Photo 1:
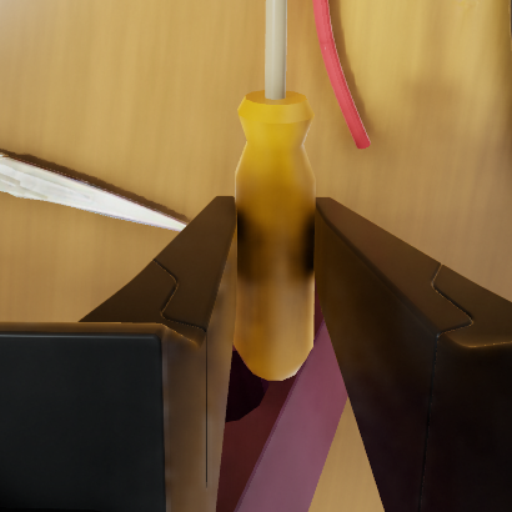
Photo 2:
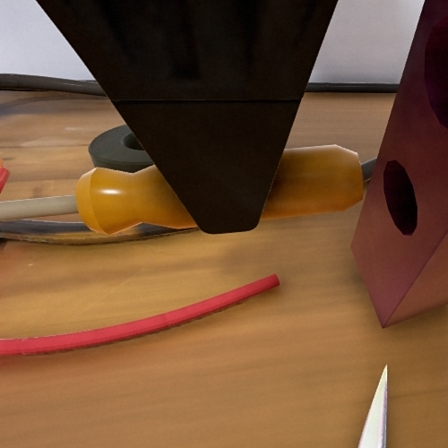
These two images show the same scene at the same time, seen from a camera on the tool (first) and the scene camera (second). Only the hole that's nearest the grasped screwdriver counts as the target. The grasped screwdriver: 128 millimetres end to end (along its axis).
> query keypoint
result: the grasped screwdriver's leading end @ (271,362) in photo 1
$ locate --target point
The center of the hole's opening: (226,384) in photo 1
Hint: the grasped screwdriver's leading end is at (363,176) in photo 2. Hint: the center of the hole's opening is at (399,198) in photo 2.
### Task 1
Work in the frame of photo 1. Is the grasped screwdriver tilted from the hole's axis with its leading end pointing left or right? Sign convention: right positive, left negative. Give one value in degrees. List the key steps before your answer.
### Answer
Leading end at (271,362)
50 mm back along its center line: (275,136)
If it were straight, that would be at (217,144)
The difference has a component of 57.3 px right
At about 5.09 px/mm, that's 57.3 / 5.09 = 11.3 mm
Its tail end leans asin(11.3 / 50) = 13° that way, so its leading end points left
So: -13
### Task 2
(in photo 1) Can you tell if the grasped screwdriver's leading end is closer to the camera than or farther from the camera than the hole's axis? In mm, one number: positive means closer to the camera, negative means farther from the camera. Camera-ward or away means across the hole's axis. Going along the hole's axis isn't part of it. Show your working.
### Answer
Photo 1: leading end at (271,362), hole at (226,384)
Photo 2: leading end at (363,176), hole at (399,198)
Let g be the gap along the axis, d the offset away from photo 1's camera, and s the offset to the right in photo 1
s ≈ 10.7 mm
In photo 1 it looks 0.9 mm out along the axis: 0.75 g + 0.67 d - 0.04 s = 0.9
In photo 2 it looks -7.5 mm across the axis (down is positive): 0.91 d - 0.41 s = -7.5
Solving: g = 4.8 mm, d = -3.4 mm
So: 3.4
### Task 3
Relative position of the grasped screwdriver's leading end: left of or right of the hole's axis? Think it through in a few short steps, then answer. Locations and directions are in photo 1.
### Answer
Leading end at (271,362), hole at (226,384)
Gap along the axis ≈ 4.8 mm
Pushed straight in, it lands at (276,381)
Its miss has a component of 49.6 px right
Scale that way ≈ 4.65 px/mm
Offset = 49.6 / 4.65 = 10.7 mm
So: right
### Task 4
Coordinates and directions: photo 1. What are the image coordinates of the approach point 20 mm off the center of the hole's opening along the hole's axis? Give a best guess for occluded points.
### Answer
(204,304)
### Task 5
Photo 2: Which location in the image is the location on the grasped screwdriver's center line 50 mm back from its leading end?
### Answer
(133,198)
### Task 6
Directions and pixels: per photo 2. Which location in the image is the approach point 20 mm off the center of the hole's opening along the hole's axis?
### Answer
(317,217)
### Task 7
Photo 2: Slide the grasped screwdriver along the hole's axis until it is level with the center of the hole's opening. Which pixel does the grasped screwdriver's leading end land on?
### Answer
(380,172)
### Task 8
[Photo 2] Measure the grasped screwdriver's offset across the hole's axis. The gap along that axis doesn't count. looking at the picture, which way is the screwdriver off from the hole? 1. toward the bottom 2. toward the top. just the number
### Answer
2
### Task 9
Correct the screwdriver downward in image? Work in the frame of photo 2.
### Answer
Yes
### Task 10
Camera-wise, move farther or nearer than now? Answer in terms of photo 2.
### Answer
Nearer
